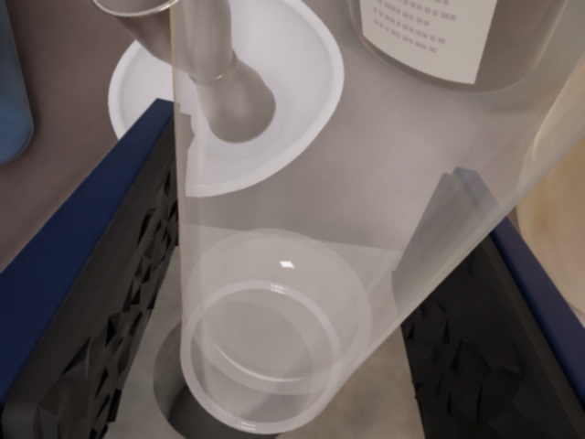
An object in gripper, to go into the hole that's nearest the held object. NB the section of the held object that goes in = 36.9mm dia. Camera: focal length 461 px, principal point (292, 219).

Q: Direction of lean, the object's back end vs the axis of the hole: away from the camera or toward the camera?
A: Toward
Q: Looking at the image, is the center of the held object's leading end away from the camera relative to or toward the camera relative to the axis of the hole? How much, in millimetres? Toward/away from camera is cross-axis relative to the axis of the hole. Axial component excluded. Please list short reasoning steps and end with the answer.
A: Leading end at (262, 351), hole at (234, 367)
Gap along the axis ≈ 19.5 mm
Pushed straight in, it lands at (258, 391)
Its miss has a component of 23.5 px toward the camera
Scale that way ≈ 3.9 px/mm
Offset = 23.5 / 3.9 = 6.0 mm
Final answer: Toward, 6.0 mm
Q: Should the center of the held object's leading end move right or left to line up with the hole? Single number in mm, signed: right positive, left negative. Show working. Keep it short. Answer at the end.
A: Leading end at (262, 351), hole at (234, 367)
Gap along the axis ≈ 19.5 mm
Pushed straight in, it lands at (258, 391)
Its miss has a component of 25.3 px right
Scale that way ≈ 4.09 px/mm
Offset = 25.3 / 4.09 = 6.2 mm
Final answer: -6.2
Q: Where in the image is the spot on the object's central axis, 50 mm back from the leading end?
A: (327, 180)
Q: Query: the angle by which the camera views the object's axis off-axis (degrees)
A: 28 degrees
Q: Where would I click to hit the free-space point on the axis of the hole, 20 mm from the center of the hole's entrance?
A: (235, 323)
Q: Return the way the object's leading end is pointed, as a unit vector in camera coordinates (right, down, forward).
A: [-0.22, 0.66, 0.72]
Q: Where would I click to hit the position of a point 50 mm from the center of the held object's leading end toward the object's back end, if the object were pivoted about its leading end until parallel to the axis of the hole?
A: (282, 165)
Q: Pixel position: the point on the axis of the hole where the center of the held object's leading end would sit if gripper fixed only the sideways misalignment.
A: (235, 324)
